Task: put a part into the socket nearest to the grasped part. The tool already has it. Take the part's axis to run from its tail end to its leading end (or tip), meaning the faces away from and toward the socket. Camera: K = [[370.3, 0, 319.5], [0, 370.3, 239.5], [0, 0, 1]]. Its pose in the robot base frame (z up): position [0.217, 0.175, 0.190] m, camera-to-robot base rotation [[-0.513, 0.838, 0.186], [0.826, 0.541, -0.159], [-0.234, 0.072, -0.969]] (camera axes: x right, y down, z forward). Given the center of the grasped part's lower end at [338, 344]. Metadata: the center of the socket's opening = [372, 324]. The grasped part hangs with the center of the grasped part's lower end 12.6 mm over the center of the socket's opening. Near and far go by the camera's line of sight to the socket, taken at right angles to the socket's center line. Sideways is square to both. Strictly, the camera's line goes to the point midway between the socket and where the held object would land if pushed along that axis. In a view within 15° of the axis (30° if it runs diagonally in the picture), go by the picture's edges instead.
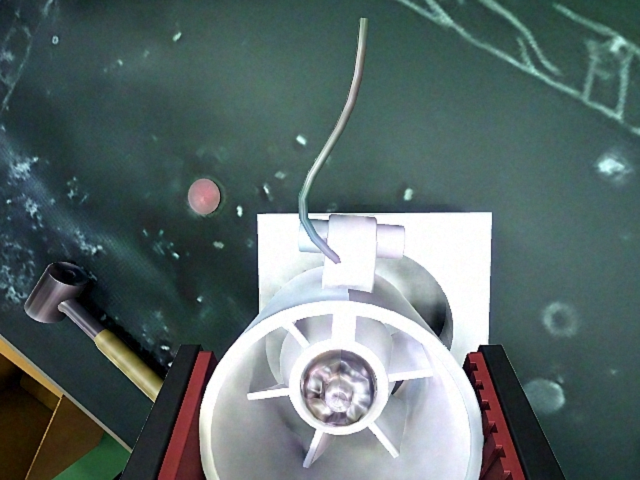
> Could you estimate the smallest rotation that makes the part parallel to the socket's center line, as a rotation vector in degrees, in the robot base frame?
[9, 6, 0]
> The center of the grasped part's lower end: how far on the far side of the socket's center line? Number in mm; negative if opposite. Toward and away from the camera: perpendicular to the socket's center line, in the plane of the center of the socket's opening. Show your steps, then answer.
Leading end at [338, 344], socket at [372, 324]
Gap along the axis ≈ 12.6 mm
Pushed straight in, it lands at [344, 333]
Its miss has a component of 19.1 px further from the camera
Scale that way ≈ 2.55 px/mm
Offset = 19.1 / 2.55 = 7.5 mm
Answer: 7.5
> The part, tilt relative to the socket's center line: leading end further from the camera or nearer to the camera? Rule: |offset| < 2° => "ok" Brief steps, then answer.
Leading end at [338, 344]
50 mm back along its center line: [338, 427]
If it were straight, that would be at [295, 424]
The difference has a component of 15.5 px nearer to the camera
At about 4.28 px/mm, that's 15.5 / 4.28 = 3.6 mm
Its tail end leans asin(3.6 / 50) = 4° that way, so its leading end points further from the camera
Answer: Further
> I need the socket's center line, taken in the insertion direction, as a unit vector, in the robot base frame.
[0.00, 0.00, -1.00]
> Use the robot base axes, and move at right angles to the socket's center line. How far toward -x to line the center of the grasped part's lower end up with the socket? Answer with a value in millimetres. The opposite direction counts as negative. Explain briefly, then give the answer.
Move to the right ≈ 7.9 mm, along [-0.17, 0.99, 0.00]
Move further from the camera ≈ -7.5 mm, along [0.99, 0.17, 0.00]
x: 7.9 × -0.17 + -7.5 × 0.99 = -8.8 mm
Answer: 8.8
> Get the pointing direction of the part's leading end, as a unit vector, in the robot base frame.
[0.10, -0.15, -0.98]
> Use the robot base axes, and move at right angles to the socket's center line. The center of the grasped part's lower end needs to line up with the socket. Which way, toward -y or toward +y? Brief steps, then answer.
Move to the right ≈ 7.9 mm, along [-0.17, 0.99, 0.00]
Move further from the camera ≈ -7.5 mm, along [0.99, 0.17, 0.00]
y: 7.9 × 0.99 + -7.5 × 0.17 = 6.5 mm
Answer: +y
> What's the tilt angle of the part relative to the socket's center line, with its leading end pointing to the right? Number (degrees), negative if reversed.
-10
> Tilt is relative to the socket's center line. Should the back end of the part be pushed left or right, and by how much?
Left, 10°
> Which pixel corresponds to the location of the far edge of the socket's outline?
[342, 390]
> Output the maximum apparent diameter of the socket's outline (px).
158 px
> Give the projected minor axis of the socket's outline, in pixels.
148 px
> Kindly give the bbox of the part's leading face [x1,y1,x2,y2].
[259, 264, 420, 422]
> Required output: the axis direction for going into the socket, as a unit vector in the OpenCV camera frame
[0.23, -0.07, 0.97]
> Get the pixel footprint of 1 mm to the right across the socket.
2.8
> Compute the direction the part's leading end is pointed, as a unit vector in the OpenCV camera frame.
[0.05, -0.07, 1.00]
